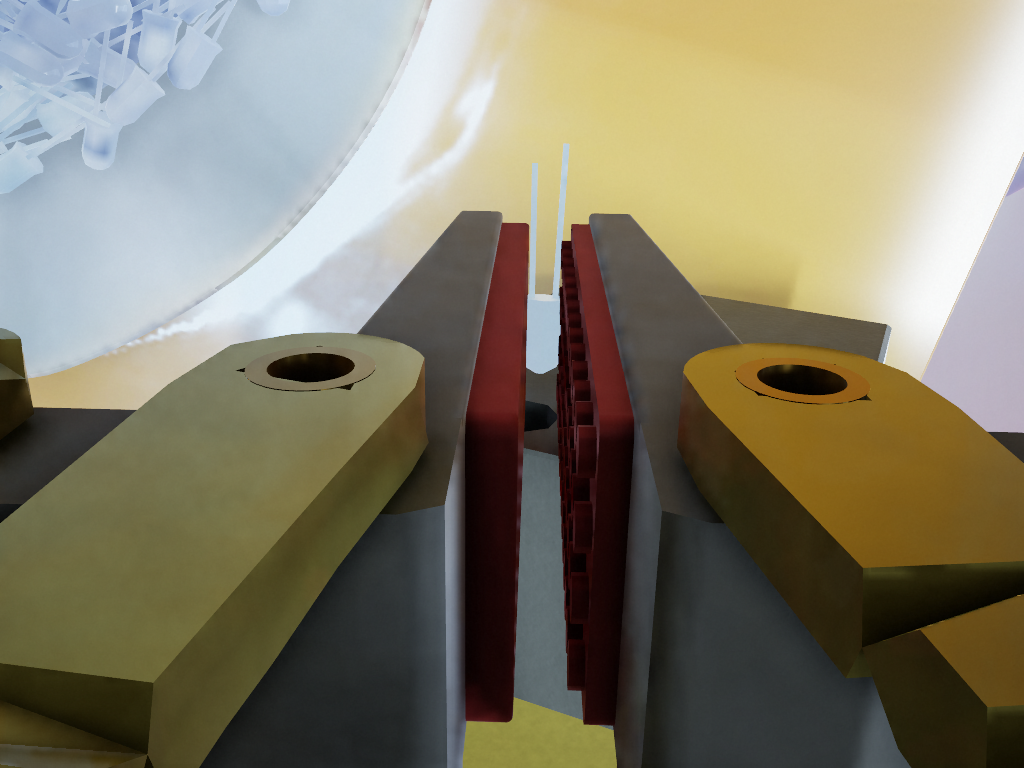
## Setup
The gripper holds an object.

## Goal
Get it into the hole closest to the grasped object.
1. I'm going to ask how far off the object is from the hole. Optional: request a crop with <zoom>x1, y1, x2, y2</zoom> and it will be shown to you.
<zoom>360, 40, 860, 540</zoom>
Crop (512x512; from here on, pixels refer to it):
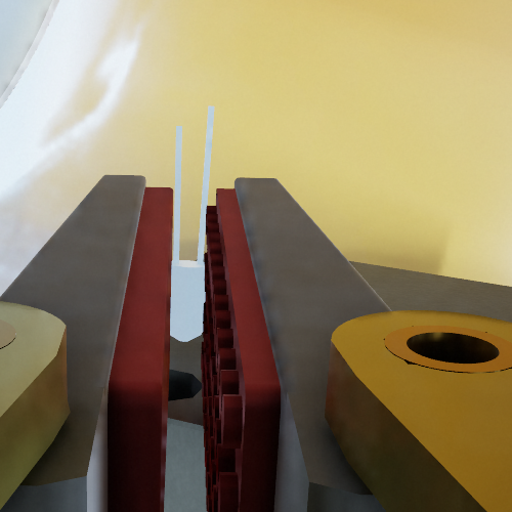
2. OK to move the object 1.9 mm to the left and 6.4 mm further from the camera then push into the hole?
Not yet. Tilt the object's tail end 11° nearer to the camera, pivoting on its leading end. Then make that move, and push it straight in.
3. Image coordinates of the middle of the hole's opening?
(164, 384)
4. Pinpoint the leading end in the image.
(183, 340)
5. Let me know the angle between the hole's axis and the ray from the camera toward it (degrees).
65°
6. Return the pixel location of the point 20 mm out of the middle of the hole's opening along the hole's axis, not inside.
(171, 222)
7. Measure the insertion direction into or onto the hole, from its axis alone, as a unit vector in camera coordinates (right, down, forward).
[-0.03, 0.92, 0.40]
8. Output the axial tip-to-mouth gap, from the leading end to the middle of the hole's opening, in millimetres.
8.4 mm
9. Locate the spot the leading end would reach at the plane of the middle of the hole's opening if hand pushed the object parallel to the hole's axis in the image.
(180, 408)
